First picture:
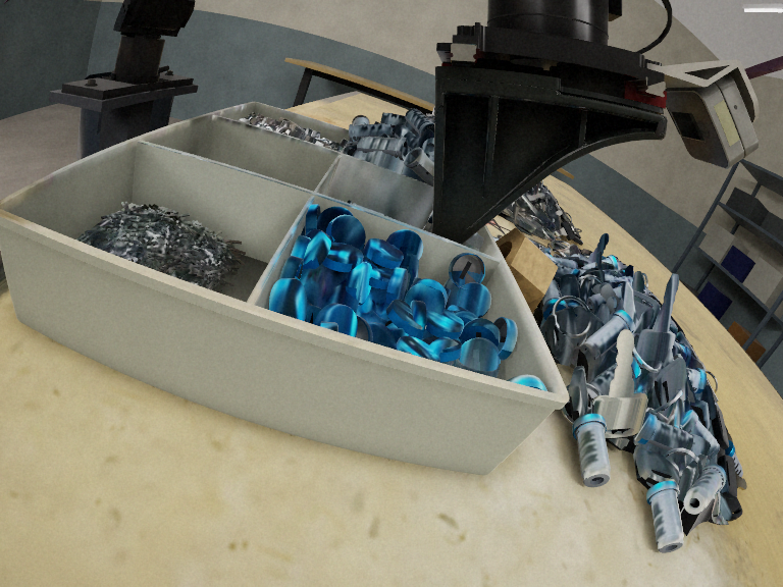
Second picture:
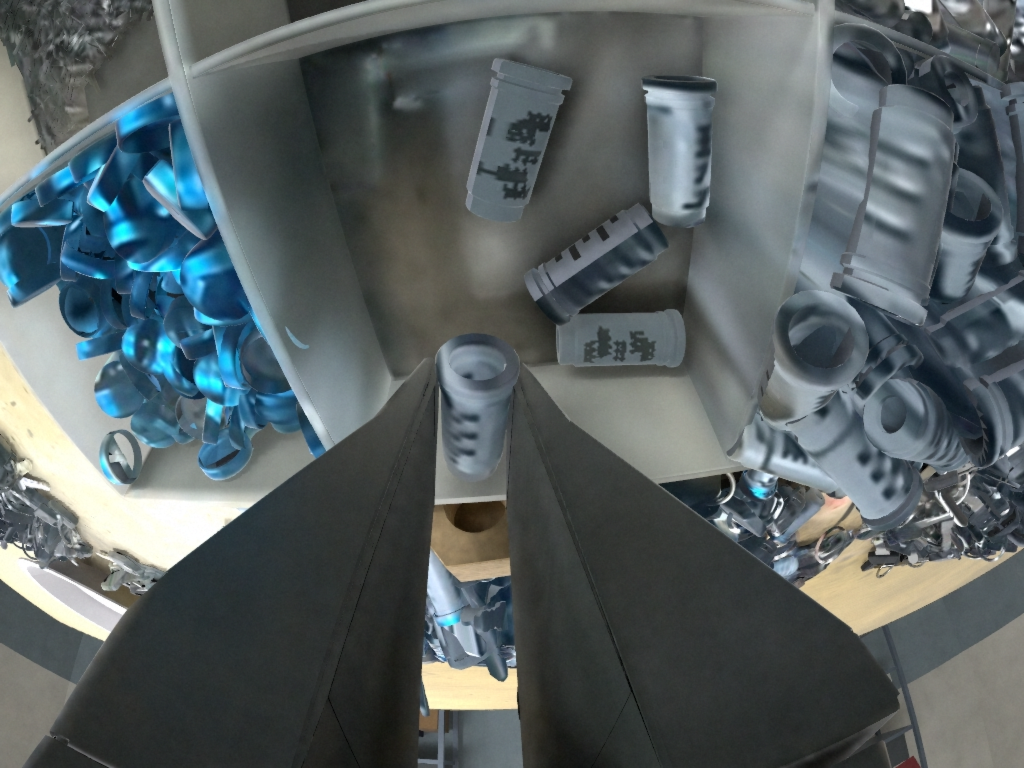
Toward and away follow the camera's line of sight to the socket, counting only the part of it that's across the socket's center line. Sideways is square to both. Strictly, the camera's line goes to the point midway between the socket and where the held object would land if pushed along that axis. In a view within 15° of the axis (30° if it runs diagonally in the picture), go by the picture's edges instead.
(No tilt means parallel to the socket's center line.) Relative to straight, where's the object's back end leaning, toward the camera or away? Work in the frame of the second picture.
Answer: It's leaning away from the camera.

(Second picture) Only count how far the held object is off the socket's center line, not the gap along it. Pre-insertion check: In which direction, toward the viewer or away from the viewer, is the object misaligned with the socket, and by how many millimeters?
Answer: Away from the viewer, 5.4 mm

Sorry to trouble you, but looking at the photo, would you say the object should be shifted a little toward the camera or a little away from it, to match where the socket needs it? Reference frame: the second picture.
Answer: toward

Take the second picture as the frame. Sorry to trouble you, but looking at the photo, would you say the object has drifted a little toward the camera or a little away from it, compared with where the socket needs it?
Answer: away

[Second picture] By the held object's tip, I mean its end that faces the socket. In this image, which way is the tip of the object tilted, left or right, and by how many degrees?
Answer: Left, 11 degrees

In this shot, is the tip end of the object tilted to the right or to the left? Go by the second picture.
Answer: It's tilted to the left.

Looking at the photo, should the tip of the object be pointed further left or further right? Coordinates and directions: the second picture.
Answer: It should be pointed further right.

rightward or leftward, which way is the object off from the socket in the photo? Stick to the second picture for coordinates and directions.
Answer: rightward

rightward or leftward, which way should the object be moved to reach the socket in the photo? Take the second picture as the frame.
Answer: leftward

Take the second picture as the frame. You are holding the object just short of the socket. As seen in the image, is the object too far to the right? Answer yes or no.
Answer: Yes
